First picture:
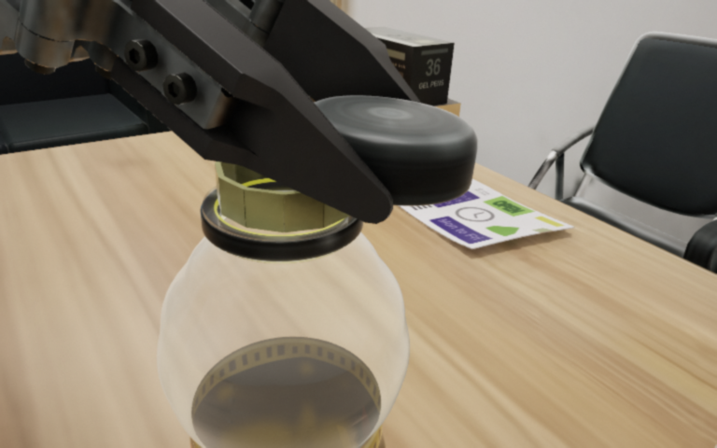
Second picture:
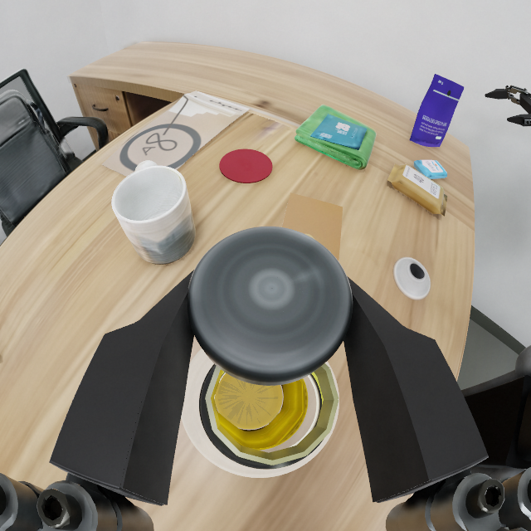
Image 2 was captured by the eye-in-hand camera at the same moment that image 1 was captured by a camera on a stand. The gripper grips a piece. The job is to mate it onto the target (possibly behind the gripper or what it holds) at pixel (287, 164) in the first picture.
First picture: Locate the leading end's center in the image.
[382, 170]
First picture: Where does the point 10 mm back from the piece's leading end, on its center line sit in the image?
[387, 128]
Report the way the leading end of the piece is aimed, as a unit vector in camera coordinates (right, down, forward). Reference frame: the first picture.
[-0.11, 0.90, 0.43]
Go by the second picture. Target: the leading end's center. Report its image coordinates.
[268, 309]
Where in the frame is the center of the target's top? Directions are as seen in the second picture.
[274, 401]
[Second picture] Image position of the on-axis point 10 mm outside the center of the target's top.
[280, 402]
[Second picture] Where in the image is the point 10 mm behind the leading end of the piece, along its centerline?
[270, 294]
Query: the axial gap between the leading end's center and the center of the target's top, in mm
3.0
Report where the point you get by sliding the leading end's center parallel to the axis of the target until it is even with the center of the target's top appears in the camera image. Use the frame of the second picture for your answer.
[267, 313]
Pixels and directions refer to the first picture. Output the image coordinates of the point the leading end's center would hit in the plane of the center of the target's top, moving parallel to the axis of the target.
[381, 182]
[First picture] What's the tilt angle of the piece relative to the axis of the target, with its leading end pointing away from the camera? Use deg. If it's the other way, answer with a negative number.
-2
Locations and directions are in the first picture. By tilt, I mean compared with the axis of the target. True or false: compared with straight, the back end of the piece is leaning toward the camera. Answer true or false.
false
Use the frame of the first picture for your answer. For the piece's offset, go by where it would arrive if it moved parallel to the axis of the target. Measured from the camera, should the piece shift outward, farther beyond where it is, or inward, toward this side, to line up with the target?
Outward
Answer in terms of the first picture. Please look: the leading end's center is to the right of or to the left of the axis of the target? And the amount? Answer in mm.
22.6 mm right
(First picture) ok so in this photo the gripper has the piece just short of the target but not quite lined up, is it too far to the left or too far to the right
too far to the right
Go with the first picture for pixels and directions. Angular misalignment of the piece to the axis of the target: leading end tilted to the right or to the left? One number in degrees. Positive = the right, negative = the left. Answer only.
-4
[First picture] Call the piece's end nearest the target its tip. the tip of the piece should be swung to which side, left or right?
right
